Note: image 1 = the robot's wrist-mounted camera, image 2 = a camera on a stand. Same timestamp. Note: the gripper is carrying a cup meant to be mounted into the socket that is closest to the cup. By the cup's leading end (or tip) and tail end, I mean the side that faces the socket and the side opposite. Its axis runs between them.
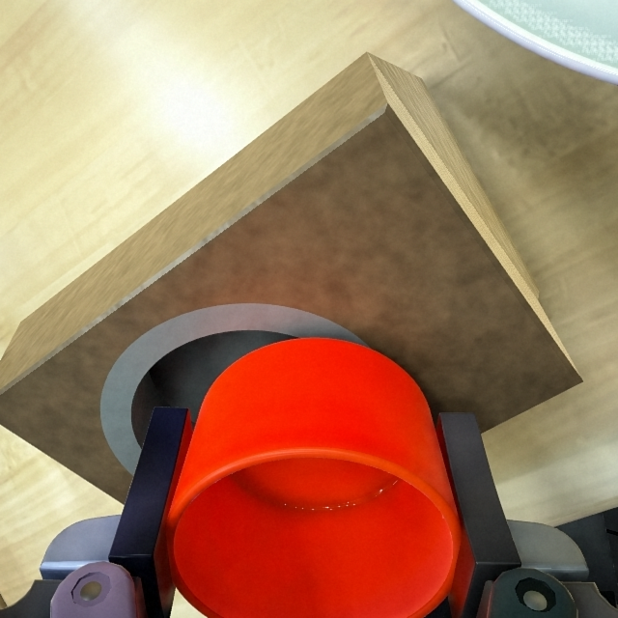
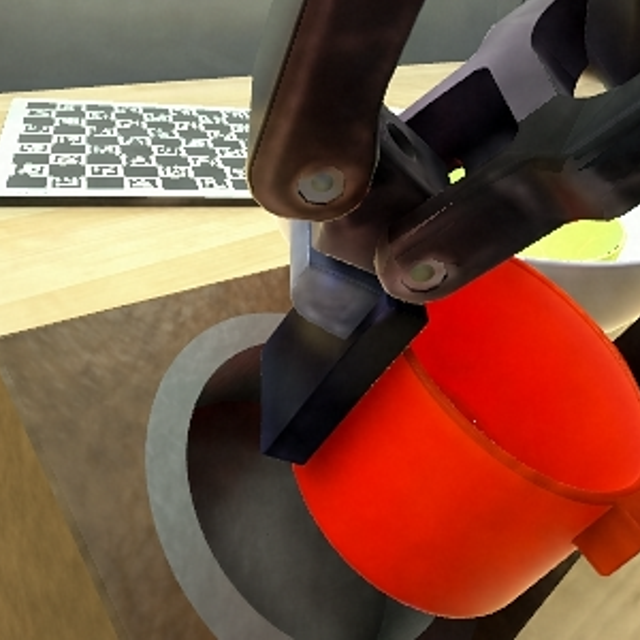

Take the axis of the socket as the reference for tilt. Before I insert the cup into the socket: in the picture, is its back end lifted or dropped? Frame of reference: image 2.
Lifted
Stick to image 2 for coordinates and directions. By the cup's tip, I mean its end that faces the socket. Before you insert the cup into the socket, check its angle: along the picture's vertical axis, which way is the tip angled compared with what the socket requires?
Down
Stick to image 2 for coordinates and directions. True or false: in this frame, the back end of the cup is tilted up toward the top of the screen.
True
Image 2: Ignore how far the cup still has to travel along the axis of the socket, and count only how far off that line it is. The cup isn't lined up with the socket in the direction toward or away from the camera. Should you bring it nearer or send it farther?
Nearer
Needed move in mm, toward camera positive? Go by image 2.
12.0 mm
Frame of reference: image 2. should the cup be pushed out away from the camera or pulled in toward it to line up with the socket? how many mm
pulled in toward the camera, 12.0 mm
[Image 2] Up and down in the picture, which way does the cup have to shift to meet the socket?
Up
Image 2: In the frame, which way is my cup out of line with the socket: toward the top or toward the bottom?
bottom
